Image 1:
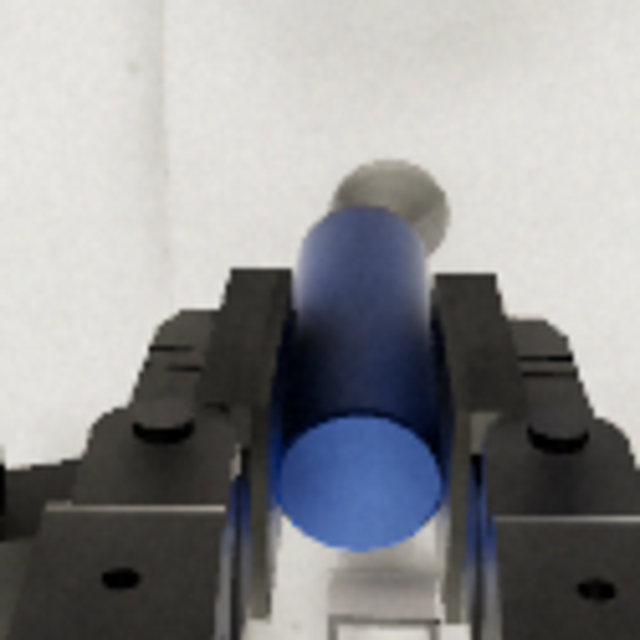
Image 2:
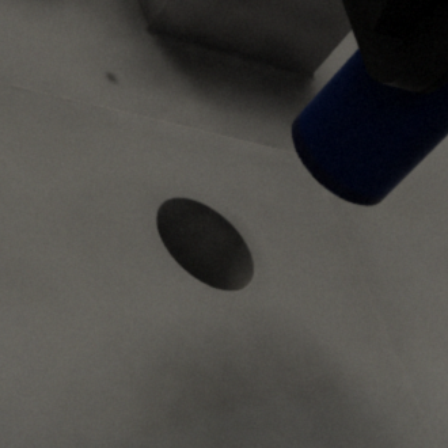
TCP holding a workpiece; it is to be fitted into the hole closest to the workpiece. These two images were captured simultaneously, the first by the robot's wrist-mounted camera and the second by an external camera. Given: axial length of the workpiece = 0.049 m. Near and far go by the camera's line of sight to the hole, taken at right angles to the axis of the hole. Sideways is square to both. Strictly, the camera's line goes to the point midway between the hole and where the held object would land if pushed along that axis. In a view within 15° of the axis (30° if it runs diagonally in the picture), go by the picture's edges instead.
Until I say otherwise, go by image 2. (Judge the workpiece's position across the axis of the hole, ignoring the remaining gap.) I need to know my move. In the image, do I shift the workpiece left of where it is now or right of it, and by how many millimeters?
Left of it, 5.7 mm
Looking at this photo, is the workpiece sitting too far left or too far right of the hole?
It's sitting too far right.
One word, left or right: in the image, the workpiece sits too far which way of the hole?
right
